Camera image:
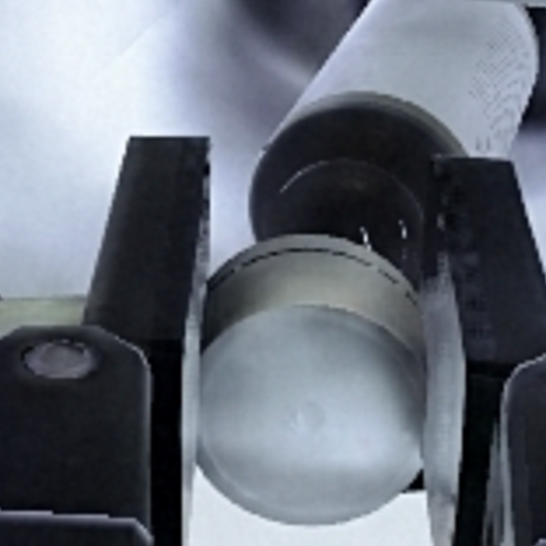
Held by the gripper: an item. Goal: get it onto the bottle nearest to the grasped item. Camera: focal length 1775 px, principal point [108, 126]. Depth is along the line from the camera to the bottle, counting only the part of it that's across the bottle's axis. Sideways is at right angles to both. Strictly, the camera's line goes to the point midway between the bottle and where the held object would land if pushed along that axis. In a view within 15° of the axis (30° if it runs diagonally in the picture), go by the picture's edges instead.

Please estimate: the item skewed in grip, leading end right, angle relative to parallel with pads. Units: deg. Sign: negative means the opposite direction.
0
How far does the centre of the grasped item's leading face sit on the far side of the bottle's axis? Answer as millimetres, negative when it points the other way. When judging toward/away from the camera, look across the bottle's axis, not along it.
-1.1
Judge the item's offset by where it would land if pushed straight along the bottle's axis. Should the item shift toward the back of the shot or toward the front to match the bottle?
Toward the back
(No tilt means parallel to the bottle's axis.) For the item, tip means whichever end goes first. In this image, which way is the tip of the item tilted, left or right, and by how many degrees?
Left, 12 degrees
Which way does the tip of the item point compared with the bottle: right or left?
Left
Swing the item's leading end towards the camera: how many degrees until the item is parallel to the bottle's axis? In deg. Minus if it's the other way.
+6
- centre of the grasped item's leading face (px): [307, 343]
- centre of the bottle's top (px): [338, 250]
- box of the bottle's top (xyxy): [260, 175, 419, 324]
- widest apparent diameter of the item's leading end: 245 px
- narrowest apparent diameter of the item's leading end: 216 px
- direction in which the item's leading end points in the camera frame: [0.10, -0.35, 0.93]
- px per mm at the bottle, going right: 10.1
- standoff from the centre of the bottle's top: 21.3 mm
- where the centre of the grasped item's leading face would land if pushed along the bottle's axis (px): [356, 249]
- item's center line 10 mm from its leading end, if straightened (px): [279, 396]
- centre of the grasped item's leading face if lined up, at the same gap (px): [287, 345]
